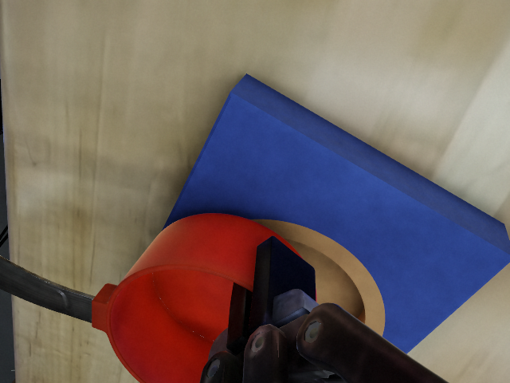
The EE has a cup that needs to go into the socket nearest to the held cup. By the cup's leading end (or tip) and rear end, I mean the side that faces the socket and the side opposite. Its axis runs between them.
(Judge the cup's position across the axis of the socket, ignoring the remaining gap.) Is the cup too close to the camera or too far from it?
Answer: Too close

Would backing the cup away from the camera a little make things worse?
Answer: No

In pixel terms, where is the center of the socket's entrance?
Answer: [275, 308]

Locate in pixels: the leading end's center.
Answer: [230, 284]

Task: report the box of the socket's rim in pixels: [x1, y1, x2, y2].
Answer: [193, 236, 365, 370]

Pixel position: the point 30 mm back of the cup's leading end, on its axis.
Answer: [206, 339]

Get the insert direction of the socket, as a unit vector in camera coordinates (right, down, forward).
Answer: [0.25, -0.49, 0.83]

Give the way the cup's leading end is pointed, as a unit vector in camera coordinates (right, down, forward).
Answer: [0.24, -0.49, 0.84]

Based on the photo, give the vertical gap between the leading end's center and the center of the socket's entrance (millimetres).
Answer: 3 mm

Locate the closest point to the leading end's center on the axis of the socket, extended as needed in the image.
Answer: [273, 314]

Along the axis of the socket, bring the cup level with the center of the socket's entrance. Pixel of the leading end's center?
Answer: [232, 278]

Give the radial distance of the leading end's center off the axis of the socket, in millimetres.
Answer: 22 mm
